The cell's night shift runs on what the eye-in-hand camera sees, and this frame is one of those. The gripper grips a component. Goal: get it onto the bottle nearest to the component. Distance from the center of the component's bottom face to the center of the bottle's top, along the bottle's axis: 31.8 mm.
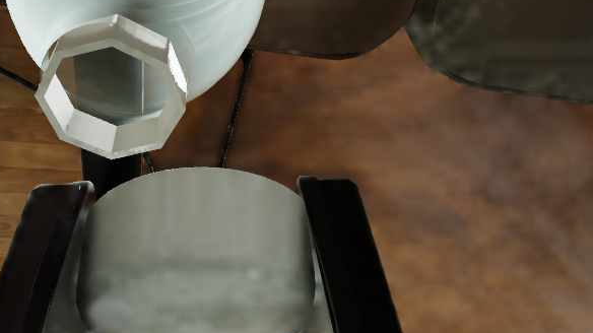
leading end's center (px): (202, 233)
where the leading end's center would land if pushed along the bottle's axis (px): (202, 97)
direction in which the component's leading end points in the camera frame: [-0.07, -0.80, 0.60]

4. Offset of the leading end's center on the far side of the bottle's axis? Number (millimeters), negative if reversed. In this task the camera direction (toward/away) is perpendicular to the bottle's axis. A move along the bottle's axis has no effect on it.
-3.6

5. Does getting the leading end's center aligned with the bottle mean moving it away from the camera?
yes
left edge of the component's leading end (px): (84, 227)

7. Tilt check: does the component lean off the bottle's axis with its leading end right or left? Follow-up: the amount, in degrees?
left, 2°

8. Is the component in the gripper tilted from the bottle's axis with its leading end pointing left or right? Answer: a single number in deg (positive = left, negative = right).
2

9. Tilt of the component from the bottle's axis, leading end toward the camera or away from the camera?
toward

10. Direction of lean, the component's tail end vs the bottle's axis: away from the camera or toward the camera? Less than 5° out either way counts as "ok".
away
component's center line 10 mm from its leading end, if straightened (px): (202, 295)

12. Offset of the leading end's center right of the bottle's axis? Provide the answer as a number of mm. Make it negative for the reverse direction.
15.0

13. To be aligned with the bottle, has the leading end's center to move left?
yes
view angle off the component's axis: 59°
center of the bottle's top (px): (111, 103)
